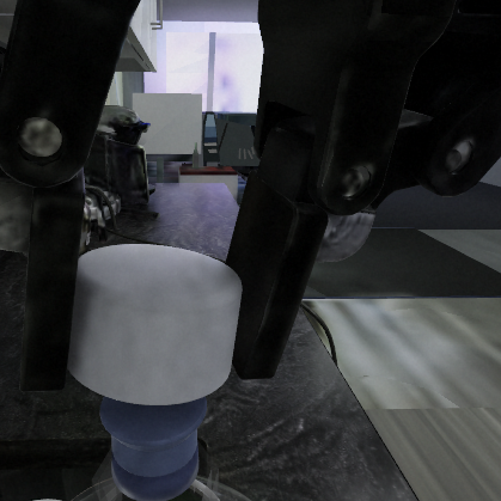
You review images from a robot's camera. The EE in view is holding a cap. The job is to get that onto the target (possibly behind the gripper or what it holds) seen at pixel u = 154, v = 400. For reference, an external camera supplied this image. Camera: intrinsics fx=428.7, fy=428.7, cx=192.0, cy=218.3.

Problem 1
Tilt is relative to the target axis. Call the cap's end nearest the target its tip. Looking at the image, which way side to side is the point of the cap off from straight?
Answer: Left

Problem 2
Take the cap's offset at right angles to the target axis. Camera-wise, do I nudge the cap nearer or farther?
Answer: nearer

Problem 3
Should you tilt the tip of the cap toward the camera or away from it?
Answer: away

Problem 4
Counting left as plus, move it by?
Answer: -0.8 mm
